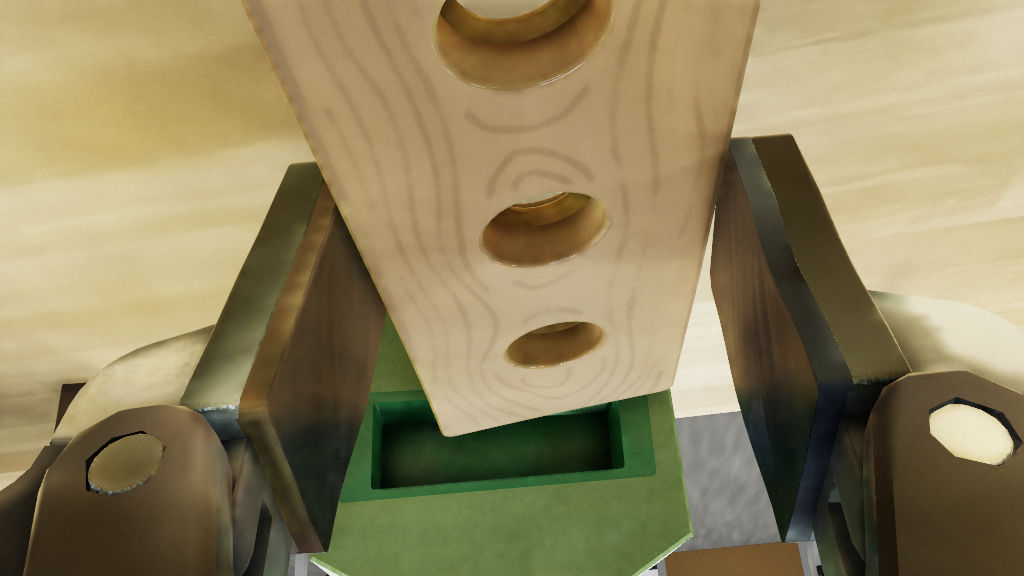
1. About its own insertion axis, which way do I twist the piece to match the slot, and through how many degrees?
Clockwise, through 6.0 degrees.
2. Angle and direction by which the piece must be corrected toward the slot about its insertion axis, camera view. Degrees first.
6.0° clockwise
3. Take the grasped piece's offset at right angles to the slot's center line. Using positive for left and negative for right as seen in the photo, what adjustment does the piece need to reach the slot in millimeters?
+9.1 mm
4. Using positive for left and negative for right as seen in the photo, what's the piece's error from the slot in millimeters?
-9.1 mm
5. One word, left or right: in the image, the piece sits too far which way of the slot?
right
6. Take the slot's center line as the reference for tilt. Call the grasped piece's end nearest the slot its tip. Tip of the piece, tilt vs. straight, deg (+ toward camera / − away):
2.2°
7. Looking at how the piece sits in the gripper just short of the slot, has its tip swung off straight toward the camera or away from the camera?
Its tip has swung 2.2° toward the camera.
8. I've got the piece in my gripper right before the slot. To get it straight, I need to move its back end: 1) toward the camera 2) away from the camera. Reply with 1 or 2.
1
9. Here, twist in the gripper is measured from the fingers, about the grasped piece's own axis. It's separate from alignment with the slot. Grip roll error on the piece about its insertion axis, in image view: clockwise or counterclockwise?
counterclockwise
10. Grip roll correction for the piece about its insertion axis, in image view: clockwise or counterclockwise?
clockwise
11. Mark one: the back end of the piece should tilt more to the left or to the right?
right
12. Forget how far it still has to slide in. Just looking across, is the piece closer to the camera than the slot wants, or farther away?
farther away
